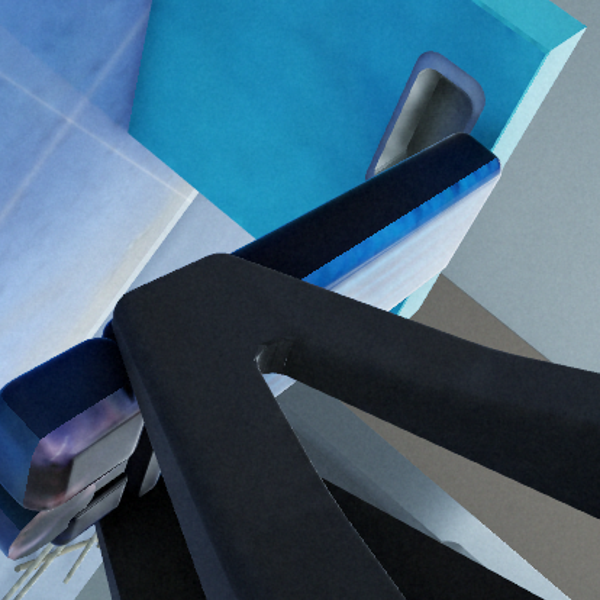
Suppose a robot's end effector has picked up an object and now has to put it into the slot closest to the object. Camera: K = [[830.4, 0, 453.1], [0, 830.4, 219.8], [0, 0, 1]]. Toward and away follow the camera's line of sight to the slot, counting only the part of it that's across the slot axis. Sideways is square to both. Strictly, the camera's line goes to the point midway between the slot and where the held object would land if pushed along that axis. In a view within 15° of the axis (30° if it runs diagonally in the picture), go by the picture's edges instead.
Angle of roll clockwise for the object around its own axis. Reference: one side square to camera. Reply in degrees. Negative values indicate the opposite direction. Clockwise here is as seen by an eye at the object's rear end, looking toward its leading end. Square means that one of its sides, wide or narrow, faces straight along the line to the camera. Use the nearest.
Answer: -22
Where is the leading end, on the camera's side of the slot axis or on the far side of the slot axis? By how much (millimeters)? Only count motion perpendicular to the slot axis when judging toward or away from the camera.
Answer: 1.7 mm to the camera's side
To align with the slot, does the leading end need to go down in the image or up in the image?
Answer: Up
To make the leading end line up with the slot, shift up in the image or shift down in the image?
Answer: Up
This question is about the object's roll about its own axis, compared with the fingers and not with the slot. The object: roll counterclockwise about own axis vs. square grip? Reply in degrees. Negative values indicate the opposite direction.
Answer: -3
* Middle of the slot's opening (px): (421, 142)
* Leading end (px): (455, 199)
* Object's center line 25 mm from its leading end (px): (370, 255)
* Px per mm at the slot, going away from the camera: 4.3
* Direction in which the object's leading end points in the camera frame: [0.52, -0.36, 0.77]
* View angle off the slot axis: 40 deg
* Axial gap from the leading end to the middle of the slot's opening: 3.8 mm
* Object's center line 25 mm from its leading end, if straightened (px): (374, 266)
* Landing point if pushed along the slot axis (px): (466, 190)
